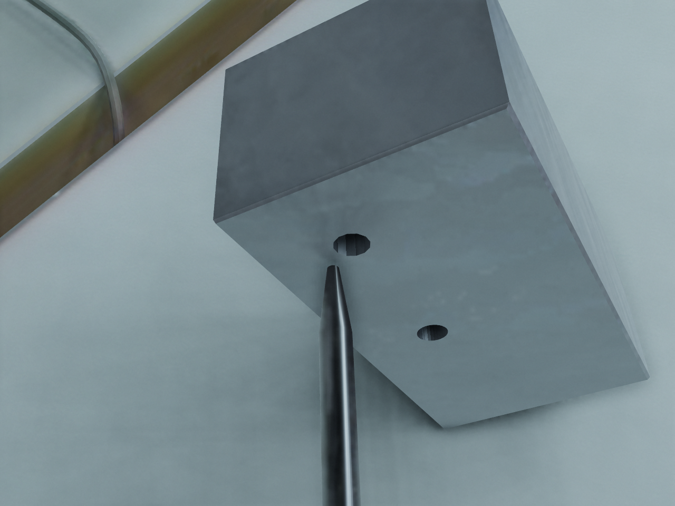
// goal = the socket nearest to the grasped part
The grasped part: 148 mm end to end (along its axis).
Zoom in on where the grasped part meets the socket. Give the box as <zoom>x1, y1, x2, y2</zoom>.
<zoom>140, 180, 410, 450</zoom>
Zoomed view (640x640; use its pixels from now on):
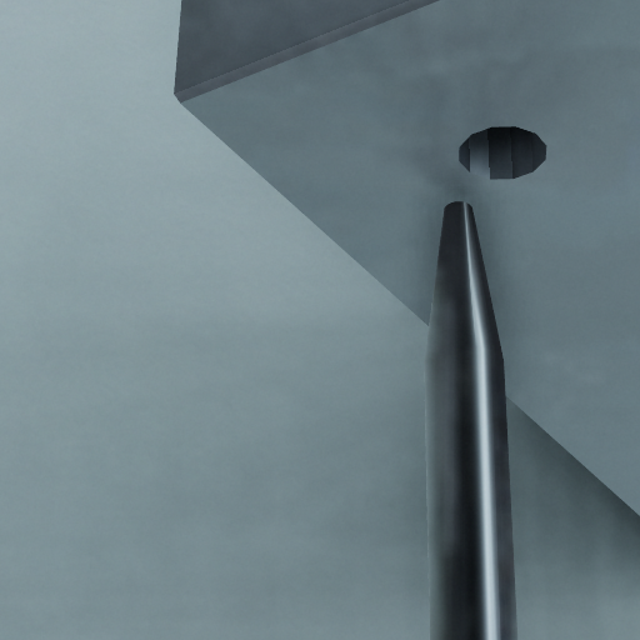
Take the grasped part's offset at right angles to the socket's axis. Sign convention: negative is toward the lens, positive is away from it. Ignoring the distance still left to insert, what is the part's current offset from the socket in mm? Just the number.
4
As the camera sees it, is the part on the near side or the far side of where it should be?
the far side
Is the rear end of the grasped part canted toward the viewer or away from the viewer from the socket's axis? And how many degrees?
0°
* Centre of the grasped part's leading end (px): (458, 209)
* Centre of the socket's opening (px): (502, 153)
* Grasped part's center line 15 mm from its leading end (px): (465, 423)
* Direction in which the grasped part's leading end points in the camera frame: [-0.03, -0.80, 0.59]
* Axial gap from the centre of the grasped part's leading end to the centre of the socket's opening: 0.001 m
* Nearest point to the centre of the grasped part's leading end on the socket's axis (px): (503, 171)
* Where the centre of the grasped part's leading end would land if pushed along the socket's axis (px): (457, 191)
